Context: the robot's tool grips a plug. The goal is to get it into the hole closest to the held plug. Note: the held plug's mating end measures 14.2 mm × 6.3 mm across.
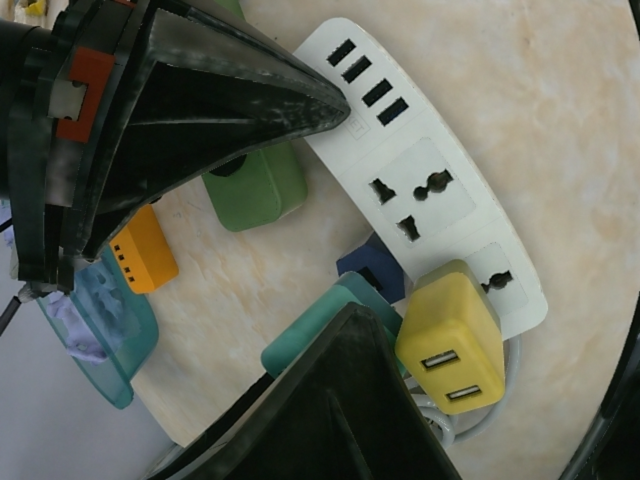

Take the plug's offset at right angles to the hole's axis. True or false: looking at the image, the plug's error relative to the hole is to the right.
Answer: True

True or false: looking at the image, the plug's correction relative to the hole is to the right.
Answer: False

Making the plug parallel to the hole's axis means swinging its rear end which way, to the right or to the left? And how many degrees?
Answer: Right, 5 degrees

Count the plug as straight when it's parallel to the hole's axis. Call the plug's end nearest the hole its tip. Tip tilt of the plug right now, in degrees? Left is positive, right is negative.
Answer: -5°

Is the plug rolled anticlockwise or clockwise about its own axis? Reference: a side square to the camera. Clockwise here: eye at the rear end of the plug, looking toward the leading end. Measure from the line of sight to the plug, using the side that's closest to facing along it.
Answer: Clockwise

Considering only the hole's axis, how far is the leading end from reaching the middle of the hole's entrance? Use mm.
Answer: 13.8 mm

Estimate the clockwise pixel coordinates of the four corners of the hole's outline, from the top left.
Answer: (356, 271), (366, 265), (384, 288), (373, 294)

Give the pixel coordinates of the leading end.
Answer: (382, 298)

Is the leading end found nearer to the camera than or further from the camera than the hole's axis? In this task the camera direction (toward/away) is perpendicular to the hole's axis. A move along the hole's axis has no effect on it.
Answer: Nearer

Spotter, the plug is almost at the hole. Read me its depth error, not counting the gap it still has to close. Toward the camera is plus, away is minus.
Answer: +3.5 mm

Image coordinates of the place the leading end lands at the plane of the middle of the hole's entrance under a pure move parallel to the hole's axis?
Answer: (389, 283)

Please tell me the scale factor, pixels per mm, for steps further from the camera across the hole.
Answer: 1.7

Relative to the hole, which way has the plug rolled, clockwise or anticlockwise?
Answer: Anticlockwise

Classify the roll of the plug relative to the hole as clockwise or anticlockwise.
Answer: Anticlockwise

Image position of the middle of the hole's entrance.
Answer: (370, 280)

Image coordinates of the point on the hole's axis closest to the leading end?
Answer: (361, 295)
